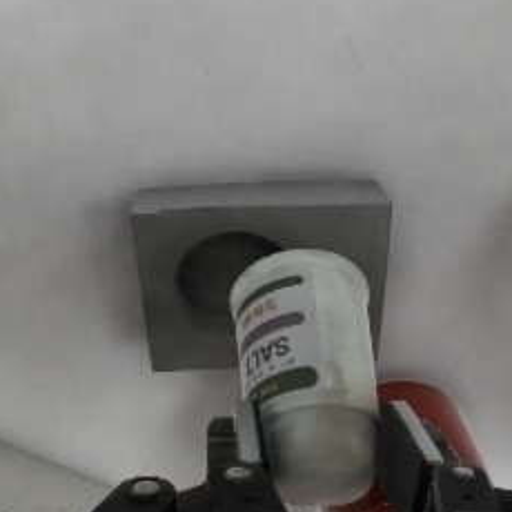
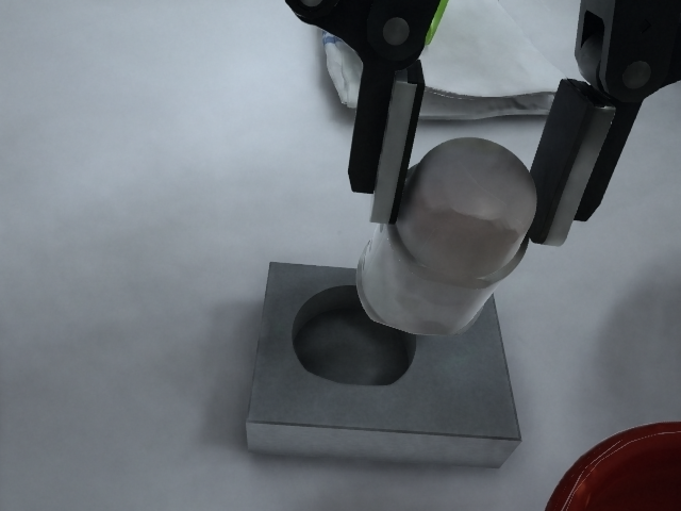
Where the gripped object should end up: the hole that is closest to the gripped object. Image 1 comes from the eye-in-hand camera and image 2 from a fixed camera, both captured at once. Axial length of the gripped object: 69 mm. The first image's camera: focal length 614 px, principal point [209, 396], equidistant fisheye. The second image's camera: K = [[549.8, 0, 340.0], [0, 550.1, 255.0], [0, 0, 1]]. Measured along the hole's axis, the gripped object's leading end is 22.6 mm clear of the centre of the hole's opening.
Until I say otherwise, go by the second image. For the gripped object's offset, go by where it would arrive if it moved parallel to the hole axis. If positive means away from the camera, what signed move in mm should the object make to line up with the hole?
-13.2 mm

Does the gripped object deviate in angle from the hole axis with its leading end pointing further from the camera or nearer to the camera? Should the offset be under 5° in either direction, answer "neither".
Further
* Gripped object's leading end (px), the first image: [299, 296]
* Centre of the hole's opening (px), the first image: [235, 289]
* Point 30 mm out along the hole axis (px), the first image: [238, 334]
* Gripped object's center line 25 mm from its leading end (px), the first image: [307, 359]
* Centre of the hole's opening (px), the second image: [354, 334]
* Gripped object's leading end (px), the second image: [420, 281]
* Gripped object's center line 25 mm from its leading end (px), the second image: [437, 255]
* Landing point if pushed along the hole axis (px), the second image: [408, 319]
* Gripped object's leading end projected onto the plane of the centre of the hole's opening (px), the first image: [291, 265]
